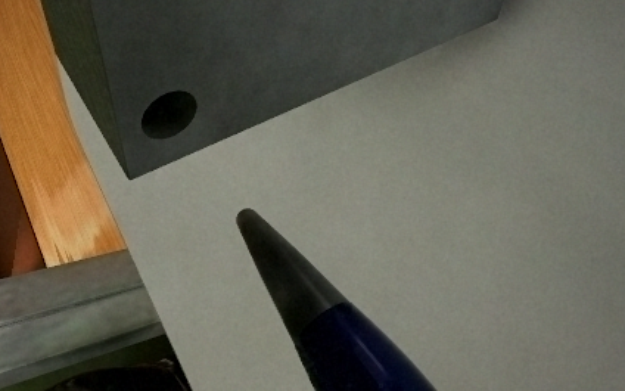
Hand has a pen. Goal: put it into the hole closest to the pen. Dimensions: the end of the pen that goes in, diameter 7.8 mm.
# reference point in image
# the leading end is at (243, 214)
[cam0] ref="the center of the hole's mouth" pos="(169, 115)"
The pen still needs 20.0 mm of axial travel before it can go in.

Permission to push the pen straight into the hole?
No. Shift the pen 3 mm toward the viewer. Then guide it straight in.
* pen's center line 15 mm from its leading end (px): (306, 300)
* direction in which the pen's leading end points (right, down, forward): [-0.52, -0.59, 0.62]
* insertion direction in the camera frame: [-0.51, -0.59, 0.62]
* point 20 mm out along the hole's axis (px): (234, 207)
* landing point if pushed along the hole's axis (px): (179, 123)
